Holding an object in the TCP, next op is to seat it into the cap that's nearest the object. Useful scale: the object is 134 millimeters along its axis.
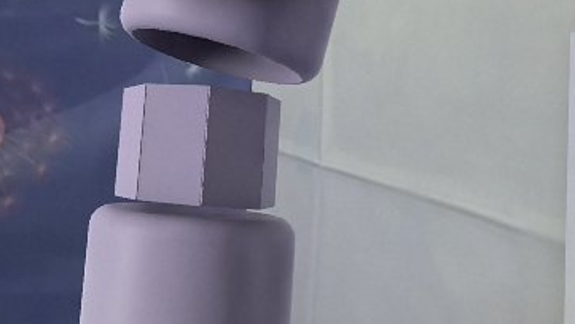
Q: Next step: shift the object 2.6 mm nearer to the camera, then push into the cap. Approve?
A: No. Swing the object's back end 11° to the left, pivoting on its leading end. Then make that move, and slide it straight in.

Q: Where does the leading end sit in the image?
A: (203, 94)

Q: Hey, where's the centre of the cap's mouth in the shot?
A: (216, 57)

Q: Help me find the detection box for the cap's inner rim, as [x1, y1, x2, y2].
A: [131, 27, 302, 83]

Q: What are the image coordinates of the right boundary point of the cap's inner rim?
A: (301, 81)

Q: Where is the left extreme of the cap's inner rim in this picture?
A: (130, 33)

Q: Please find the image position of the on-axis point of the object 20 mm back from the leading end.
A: (188, 286)

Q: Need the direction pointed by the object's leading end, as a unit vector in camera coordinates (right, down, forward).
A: [0.08, -0.99, 0.11]

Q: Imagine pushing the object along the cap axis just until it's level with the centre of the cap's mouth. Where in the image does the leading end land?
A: (212, 60)

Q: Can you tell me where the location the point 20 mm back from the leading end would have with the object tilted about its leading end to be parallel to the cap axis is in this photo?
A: (151, 279)
